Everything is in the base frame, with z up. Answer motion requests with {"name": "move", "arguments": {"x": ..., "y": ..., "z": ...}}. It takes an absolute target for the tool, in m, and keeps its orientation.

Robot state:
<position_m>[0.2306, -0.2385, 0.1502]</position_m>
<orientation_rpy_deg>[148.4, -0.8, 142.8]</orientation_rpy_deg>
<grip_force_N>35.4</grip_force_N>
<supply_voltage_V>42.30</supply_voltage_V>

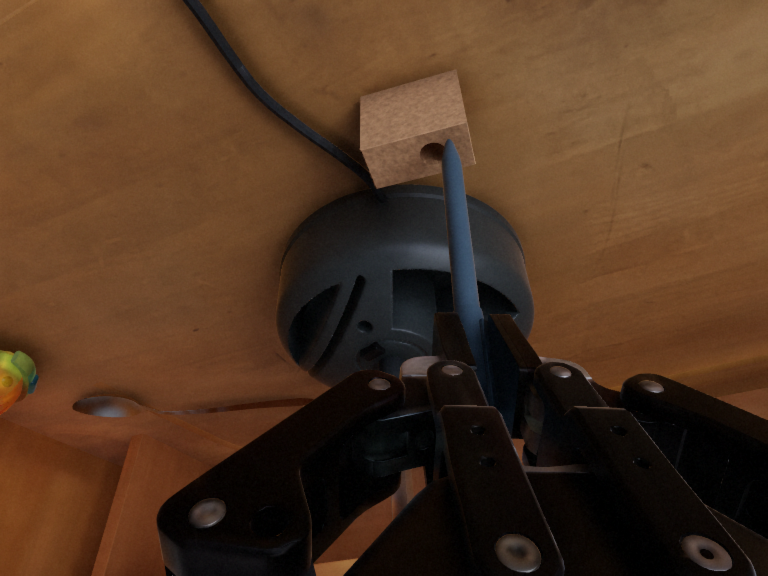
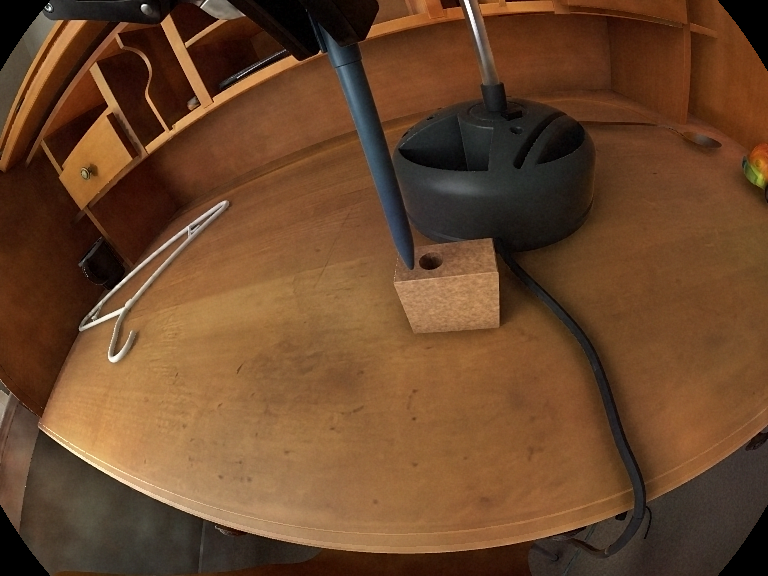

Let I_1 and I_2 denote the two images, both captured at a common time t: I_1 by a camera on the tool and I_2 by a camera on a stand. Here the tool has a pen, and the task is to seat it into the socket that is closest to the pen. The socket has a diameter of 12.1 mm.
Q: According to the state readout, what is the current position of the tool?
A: [0.2306, -0.2385, 0.1502]
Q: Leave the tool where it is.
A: {"name": "move", "arguments": {"x": 0.2306, "y": -0.2385, "z": 0.1502}}
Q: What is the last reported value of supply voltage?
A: 42.30 V
